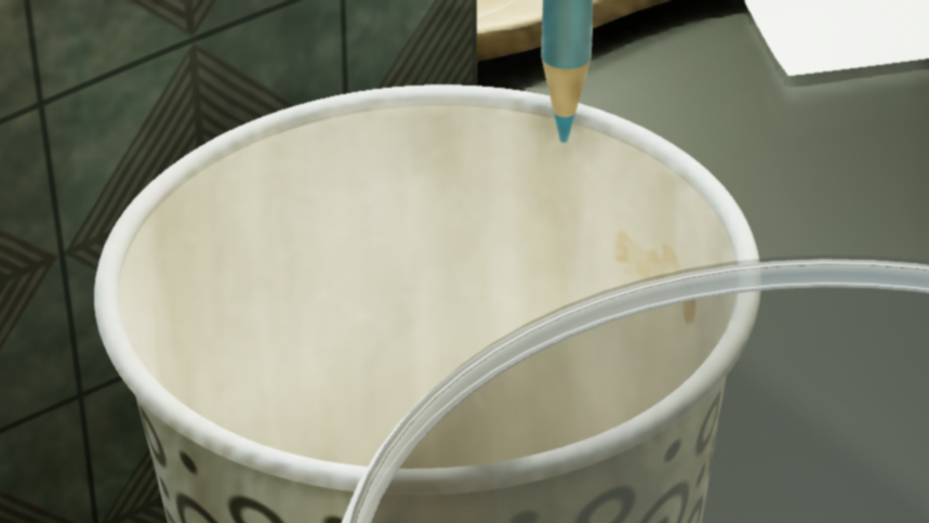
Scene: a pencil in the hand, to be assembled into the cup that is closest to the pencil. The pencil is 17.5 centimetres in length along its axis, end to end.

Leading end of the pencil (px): [563, 141]
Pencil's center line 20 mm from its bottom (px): [567, 20]
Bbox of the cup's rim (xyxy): [117, 93, 739, 465]
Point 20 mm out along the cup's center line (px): [422, 141]
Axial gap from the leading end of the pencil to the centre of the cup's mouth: 0.8 mm
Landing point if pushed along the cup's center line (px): [563, 146]
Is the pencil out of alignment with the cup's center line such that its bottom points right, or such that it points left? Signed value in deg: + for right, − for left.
-1
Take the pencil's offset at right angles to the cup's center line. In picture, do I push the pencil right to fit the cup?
No
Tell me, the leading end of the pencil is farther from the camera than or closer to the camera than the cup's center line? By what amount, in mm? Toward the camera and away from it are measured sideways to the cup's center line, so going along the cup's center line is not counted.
Farther, 27.5 mm
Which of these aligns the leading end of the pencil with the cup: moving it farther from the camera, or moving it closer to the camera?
Closer
